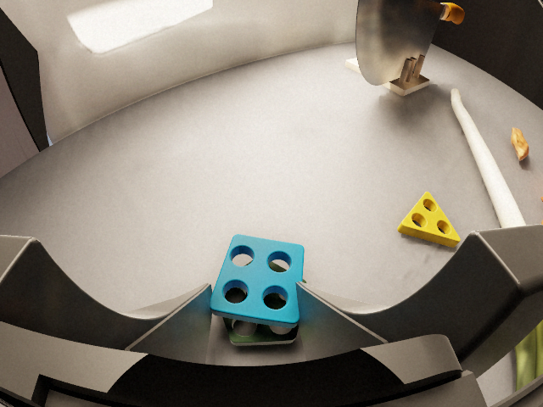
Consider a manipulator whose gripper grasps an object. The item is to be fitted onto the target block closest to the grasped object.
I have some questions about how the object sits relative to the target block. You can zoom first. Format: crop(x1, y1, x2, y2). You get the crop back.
crop(140, 210, 320, 390)
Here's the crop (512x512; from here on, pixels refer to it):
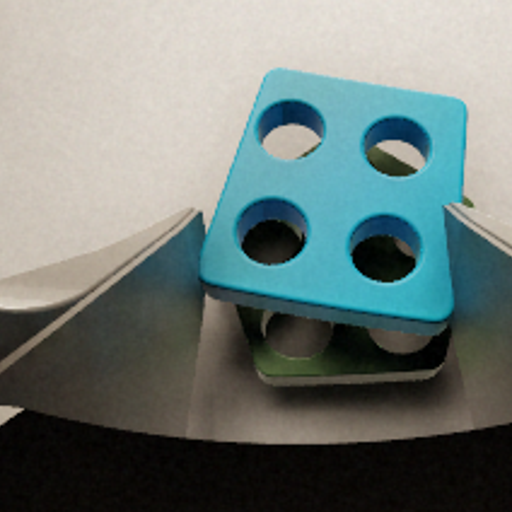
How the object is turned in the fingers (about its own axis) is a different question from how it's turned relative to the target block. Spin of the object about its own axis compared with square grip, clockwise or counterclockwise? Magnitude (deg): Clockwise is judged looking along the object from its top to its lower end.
Clockwise, 12 deg
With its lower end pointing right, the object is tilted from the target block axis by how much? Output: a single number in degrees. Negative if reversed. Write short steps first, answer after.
Lower end at [342, 205]
10 mm back along its center line: [343, 180]
If it were straight, that would be at [343, 181]
The difference has a component of 0.8 px left
At about 5.86 px/mm, that's 0.8 / 5.86 = 0.1 mm
Its top leans asin(0.1 / 10) = 1° that way, so its lower end points right
Final answer: 1
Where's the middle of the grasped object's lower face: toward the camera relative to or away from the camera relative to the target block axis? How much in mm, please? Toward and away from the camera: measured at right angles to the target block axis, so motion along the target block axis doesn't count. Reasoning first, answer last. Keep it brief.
Lower end at [342, 205], target block at [346, 256]
Gap along the axis ≈ 5.6 mm
Pushed straight on, it lands at [341, 217]
Its miss has a component of 38.2 px away from the camera
Scale that way ≈ 4.92 px/mm
Offset = 38.2 / 4.92 = 7.8 mm
Final answer: Away, 7.8 mm
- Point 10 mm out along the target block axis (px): [348, 235]
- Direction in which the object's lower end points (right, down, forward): [-0.05, 0.66, 0.75]
